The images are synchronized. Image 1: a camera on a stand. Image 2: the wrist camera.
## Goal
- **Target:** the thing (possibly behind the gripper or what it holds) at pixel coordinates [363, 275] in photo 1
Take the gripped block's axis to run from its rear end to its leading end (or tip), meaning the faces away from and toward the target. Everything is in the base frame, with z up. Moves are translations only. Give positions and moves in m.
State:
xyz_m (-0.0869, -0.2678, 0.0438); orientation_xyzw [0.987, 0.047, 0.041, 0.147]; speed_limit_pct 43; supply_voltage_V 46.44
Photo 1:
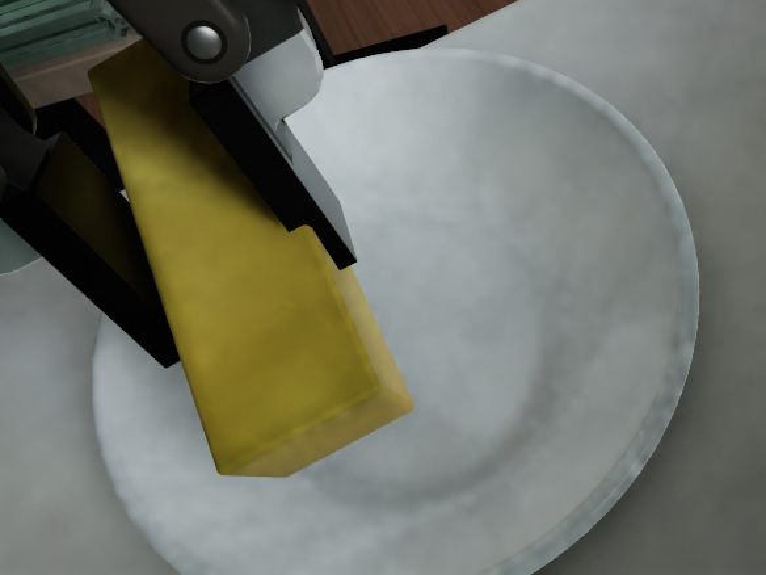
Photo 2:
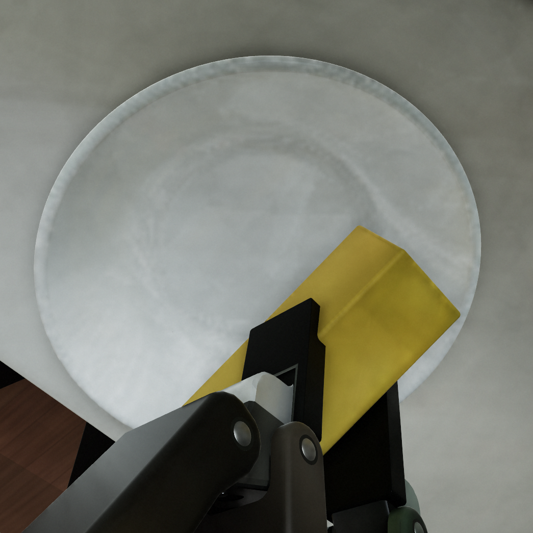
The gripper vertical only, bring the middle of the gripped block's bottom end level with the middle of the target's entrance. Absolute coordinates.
(-0.0869, -0.2678, 0.0313)
